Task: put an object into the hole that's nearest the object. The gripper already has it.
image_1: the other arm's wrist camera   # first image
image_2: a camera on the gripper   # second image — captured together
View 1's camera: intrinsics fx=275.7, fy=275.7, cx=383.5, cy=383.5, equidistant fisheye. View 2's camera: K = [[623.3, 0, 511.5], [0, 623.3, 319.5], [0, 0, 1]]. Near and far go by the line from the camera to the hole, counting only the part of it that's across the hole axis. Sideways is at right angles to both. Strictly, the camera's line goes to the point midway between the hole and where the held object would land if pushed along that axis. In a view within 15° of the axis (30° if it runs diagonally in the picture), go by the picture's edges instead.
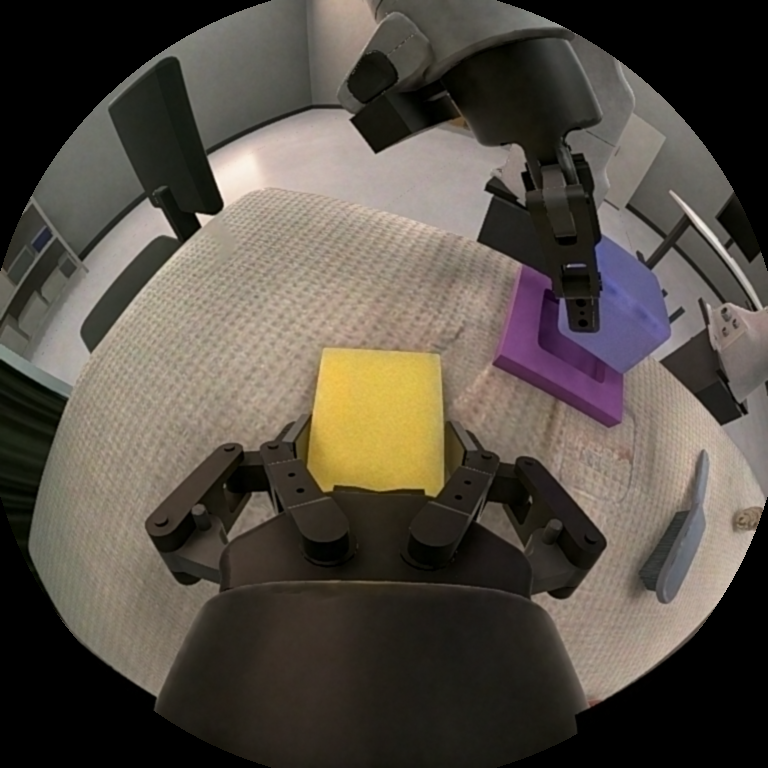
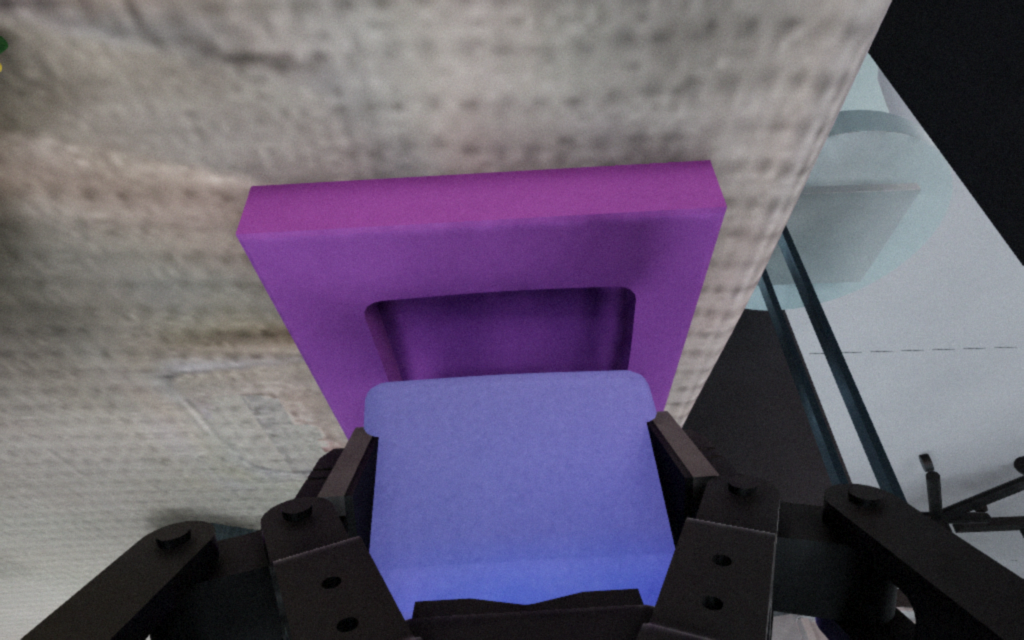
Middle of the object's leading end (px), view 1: (593, 322)
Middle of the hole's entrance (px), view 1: (575, 332)
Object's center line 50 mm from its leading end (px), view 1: (631, 283)
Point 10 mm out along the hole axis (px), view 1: (582, 325)
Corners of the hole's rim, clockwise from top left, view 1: (544, 285), (604, 322), (604, 386), (535, 345)
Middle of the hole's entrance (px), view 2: (507, 369)
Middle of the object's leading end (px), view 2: (510, 435)
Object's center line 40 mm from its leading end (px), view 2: (517, 581)
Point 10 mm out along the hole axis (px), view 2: (508, 398)
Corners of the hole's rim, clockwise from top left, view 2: (358, 299), (644, 283), (617, 420), (407, 431)
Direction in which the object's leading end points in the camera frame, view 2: [-0.05, -0.79, 0.61]
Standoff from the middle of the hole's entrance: 19.6 mm
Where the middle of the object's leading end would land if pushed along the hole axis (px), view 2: (507, 377)
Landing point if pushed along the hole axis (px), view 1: (579, 335)

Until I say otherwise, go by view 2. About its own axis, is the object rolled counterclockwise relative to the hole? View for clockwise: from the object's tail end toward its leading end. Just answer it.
No

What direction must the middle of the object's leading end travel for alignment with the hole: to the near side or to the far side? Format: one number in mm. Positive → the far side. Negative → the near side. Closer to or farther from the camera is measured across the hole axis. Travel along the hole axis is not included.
-5.0

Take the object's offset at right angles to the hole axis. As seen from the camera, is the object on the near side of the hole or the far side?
far

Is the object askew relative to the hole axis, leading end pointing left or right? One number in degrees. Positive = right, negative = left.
-1
